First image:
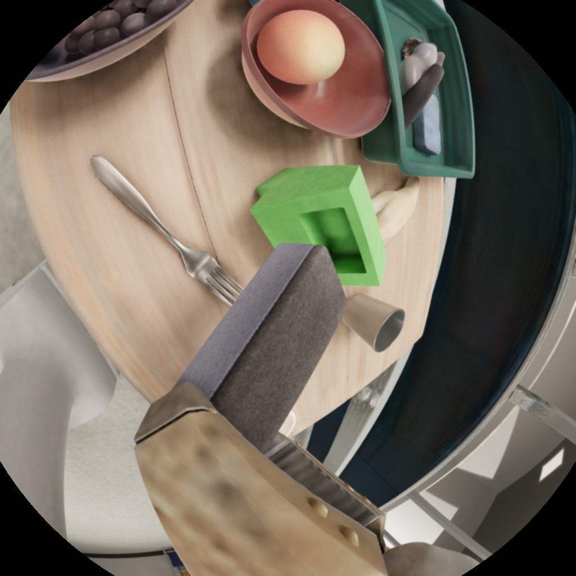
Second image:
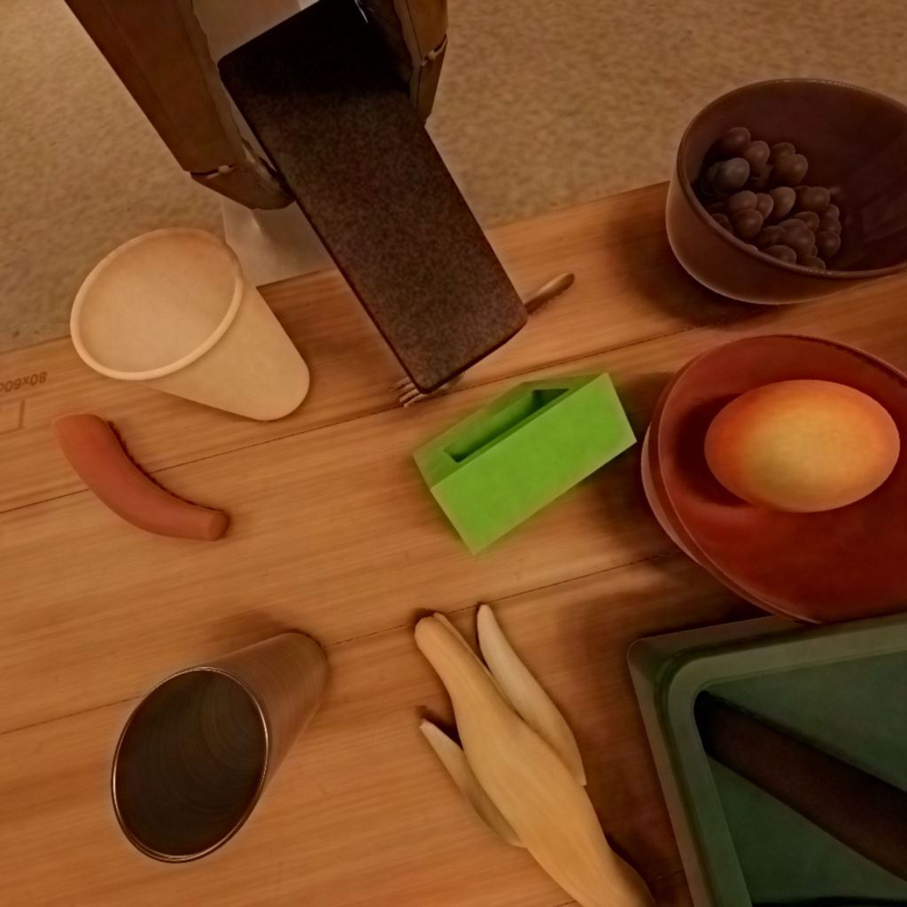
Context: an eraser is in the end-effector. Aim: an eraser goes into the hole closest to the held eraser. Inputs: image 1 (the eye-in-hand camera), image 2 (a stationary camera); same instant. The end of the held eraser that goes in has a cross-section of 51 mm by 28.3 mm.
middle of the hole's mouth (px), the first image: (334, 244)
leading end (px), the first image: (318, 273)
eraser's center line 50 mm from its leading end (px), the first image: (273, 346)
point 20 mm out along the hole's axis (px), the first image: (325, 266)
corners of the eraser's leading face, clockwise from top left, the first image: (283, 241), (327, 243), (348, 302), (311, 294)
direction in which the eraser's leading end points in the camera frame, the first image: [0.50, -0.75, 0.43]
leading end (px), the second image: (472, 364)
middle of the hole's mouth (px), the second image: (500, 421)
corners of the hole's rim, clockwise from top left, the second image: (442, 449), (533, 390), (571, 388), (457, 463)
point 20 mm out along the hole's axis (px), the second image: (478, 382)
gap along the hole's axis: 27.5 mm
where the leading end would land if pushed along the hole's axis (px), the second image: (502, 419)
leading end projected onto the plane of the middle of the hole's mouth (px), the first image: (332, 243)
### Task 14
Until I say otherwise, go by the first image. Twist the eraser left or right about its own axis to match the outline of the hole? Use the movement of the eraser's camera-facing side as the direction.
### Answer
left
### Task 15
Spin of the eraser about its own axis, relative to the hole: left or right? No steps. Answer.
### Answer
right
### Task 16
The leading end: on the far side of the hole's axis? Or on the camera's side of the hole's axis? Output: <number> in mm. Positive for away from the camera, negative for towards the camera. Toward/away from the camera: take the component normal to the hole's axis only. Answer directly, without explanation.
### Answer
-0.6
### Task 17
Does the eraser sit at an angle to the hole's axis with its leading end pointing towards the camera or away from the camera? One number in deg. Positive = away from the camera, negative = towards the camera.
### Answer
-5
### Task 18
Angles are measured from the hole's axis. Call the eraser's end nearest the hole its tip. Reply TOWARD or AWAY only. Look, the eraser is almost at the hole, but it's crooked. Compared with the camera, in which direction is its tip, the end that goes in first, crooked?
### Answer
TOWARD
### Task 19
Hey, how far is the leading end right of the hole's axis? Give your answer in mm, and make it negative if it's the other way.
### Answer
-1.8
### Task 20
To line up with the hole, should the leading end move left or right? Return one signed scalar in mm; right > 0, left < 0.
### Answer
1.8
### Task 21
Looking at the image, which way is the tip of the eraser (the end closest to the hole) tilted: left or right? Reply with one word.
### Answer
right
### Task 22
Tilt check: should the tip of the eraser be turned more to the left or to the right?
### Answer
left
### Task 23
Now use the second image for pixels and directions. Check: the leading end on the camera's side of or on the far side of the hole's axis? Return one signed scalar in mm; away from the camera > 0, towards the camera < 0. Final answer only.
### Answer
1.5
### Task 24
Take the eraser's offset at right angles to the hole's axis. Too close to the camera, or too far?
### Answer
Too far.
